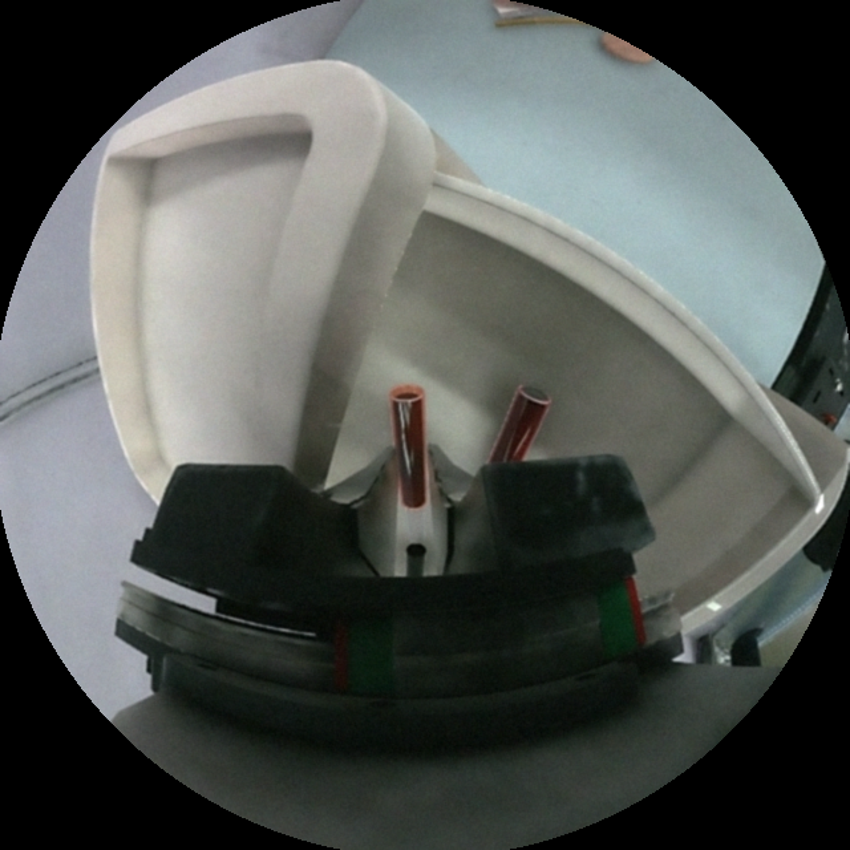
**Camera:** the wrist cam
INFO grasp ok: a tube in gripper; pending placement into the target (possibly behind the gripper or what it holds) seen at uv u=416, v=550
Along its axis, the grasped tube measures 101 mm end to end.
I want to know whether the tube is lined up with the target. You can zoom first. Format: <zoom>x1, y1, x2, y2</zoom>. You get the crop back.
<zoom>350, 480, 490, 620</zoom>
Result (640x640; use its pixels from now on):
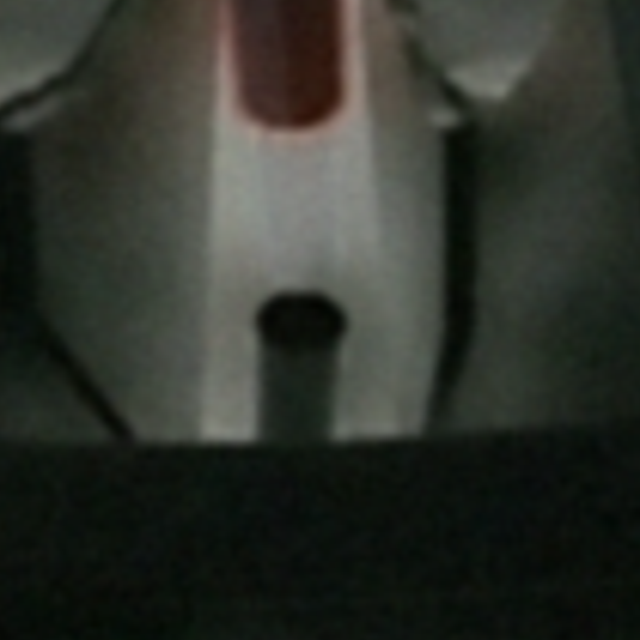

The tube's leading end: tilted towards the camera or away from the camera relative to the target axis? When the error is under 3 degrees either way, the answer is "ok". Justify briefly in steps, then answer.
If it were straight, the tube would be seen about 42° from end-on
It's seen about 35° from end-on
Its rear end leans 42 - 35 = 7° towards the camera, so its leading end points away from the camera
So: Away

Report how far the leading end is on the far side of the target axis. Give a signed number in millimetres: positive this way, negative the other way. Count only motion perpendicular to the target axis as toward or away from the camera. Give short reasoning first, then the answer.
Leading end at (305, 264), target at (300, 321)
Gap along the axis ≈ 15.5 mm
Pushed straight in, it lands at (301, 334)
Its miss has a component of 12.6 px towards the camera
Scale that way ≈ 5.17 px/mm
Offset = 12.6 / 5.17 = 2.4 mm
So: -2.4

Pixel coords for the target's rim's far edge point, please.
(302, 292)

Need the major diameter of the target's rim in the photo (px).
81 px

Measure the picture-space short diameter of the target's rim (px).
60 px

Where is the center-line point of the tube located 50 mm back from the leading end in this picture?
(285, 9)

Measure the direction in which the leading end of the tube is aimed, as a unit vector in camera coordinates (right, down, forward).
[0.02, 0.83, 0.56]

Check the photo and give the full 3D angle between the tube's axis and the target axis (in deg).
9 degrees
